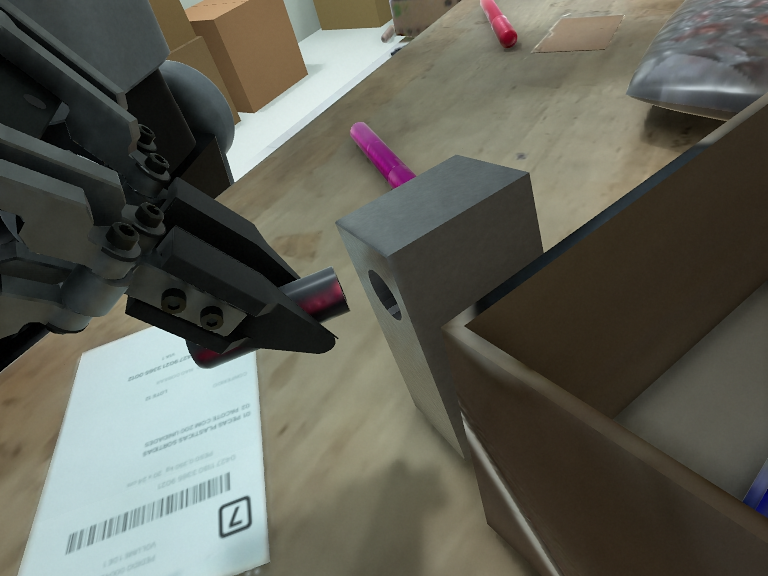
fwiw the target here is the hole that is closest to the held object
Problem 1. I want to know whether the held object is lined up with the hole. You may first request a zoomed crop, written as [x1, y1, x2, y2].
[270, 200, 410, 340]
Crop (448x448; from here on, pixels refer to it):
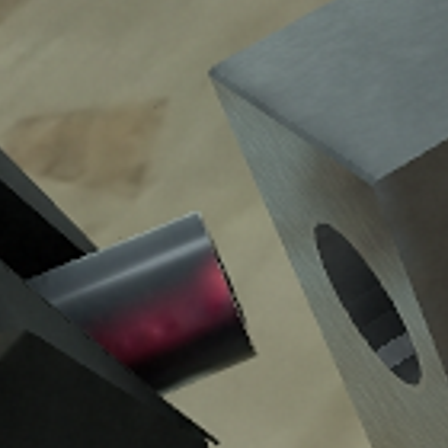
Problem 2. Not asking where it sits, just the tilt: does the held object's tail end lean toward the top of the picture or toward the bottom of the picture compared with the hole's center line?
up
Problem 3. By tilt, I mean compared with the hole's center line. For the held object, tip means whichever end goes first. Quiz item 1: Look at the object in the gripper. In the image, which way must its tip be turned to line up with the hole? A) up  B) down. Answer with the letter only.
A
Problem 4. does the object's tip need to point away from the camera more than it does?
yes
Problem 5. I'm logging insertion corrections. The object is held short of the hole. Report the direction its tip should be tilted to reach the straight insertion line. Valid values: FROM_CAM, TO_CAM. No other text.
FROM_CAM
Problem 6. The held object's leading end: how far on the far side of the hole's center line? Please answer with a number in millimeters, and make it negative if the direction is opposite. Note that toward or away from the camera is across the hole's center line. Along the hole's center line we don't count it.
5.2
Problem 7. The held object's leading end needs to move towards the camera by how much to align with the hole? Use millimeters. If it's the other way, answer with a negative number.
5.2
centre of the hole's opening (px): (366, 304)
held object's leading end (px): (229, 283)
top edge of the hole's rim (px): (317, 223)
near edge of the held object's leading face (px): (224, 280)
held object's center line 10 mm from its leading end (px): (133, 322)
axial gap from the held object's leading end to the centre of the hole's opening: 9.4 mm
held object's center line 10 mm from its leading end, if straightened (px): (140, 336)
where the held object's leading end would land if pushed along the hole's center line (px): (310, 235)
